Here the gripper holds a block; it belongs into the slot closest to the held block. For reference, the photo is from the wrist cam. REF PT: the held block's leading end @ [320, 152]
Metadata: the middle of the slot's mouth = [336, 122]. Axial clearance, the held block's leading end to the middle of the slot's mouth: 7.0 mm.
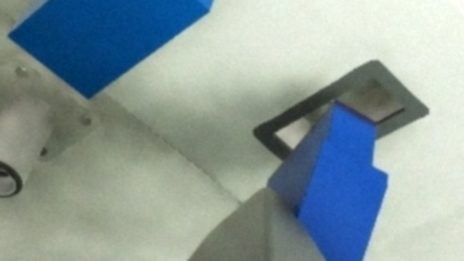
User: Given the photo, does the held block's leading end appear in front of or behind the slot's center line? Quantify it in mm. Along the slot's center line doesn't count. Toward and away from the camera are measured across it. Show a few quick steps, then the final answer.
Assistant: Leading end at [320, 152], slot at [336, 122]
Gap along the axis ≈ 7.0 mm
Pushed straight in, it lands at [325, 117]
Its miss has a component of 3.6 px toward the viewer
Scale that way ≈ 5.07 px/mm
Offset = 3.6 / 5.07 = 0.7 mm
Answer: In front, 0.7 mm
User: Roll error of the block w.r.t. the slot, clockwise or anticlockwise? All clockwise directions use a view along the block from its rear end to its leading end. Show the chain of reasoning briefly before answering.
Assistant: Across its leading end, its midline runs from [299, 141] to [340, 163]
Matched to the slot, that would run from [304, 137] to [335, 167]
So it's rolled about 18° anticlockwise
Answer: Anticlockwise
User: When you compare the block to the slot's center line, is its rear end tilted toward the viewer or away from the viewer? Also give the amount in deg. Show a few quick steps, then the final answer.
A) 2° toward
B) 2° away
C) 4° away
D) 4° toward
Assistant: Leading end at [320, 152]
10 mm back along its center line: [310, 205]
If it were straight, that would be at [311, 208]
The difference has a component of 3.4 px toward the viewer
At about 5.15 px/mm, that's 3.4 / 5.15 = 0.7 mm
Its rear end leans asin(0.7 / 10) = 4° that way, so its leading end points away from the viewer
Answer: D
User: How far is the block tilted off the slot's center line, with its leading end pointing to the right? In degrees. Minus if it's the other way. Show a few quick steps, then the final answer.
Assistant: Leading end at [320, 152]
10 mm back along its center line: [310, 205]
If it were straight, that would be at [311, 208]
The difference has a component of 1.3 px to the left
At about 7.93 px/mm, that's 1.3 / 7.93 = 0.2 mm
Its rear end leans asin(0.2 / 10) = 1° that way, so its leading end points to the right
Answer: 1
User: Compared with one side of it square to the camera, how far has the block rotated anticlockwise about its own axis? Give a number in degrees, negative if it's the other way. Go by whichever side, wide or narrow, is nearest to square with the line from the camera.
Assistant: -24
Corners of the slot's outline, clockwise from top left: [270, 134], [373, 76], [407, 110], [304, 163]
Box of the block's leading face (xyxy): [267, 98, 377, 200]
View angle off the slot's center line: 44°
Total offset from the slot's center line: 1.8 mm
